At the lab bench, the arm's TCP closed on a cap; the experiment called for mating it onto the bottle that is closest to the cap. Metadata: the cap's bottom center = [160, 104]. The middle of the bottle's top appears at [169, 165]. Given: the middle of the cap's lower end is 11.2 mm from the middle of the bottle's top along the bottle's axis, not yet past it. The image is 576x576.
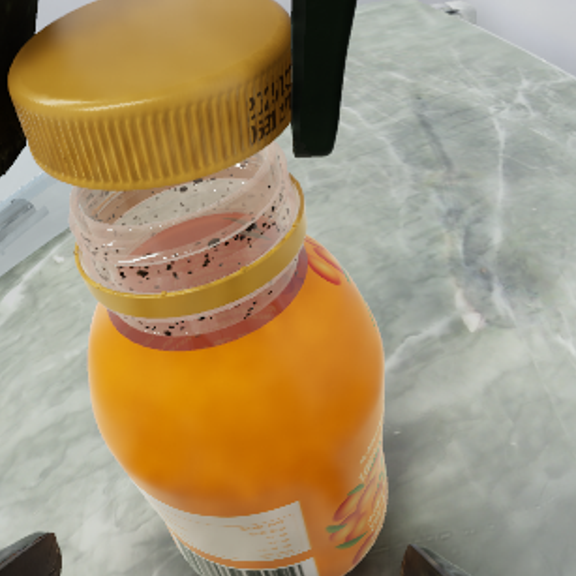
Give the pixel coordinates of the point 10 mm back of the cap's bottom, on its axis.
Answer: [149, 48]
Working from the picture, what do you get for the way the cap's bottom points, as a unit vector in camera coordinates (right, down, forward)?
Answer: [0.04, 0.42, 0.90]
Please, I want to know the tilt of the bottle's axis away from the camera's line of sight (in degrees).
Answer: 62°
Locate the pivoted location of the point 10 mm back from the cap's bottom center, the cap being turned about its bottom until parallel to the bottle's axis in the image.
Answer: [142, 45]
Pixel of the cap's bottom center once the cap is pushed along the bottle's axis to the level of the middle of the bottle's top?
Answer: [179, 165]
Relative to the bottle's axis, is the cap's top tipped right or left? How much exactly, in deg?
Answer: right, 4°
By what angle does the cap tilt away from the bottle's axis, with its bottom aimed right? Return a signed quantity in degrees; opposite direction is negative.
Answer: -4
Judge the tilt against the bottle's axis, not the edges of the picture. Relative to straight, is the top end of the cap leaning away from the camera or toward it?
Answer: It leans 9 degrees toward the camera.
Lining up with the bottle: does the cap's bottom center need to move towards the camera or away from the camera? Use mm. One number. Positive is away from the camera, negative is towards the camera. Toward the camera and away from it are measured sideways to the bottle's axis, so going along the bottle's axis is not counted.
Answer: 1.1
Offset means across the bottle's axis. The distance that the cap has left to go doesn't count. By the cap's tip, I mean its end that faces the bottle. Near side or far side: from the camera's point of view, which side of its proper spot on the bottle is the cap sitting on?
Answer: Near side
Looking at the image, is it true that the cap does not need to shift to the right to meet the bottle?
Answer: Yes
